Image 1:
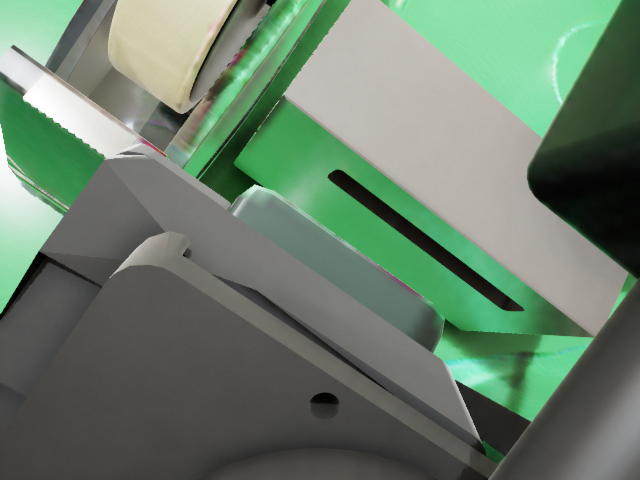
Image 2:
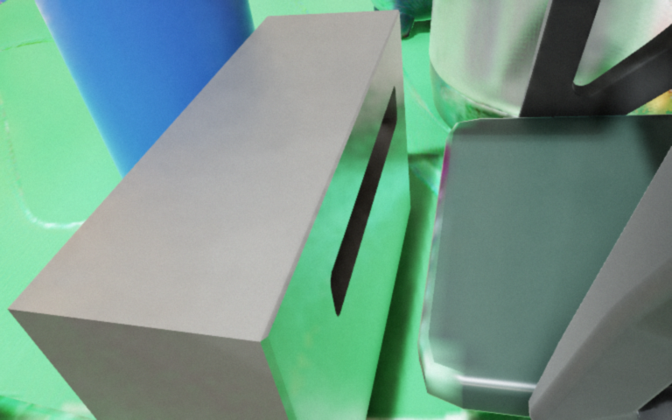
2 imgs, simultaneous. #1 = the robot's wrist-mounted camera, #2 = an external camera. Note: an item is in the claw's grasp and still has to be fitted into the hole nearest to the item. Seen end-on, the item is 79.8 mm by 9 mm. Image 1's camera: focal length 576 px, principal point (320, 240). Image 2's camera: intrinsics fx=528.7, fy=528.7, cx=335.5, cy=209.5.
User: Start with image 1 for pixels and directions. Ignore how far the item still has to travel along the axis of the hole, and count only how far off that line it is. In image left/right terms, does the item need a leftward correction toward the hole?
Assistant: No
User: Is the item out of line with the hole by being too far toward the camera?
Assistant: Yes
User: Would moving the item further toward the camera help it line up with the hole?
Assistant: No
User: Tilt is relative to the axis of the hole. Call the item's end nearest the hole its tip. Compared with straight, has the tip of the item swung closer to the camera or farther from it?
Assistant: farther
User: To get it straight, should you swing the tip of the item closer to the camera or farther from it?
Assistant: closer
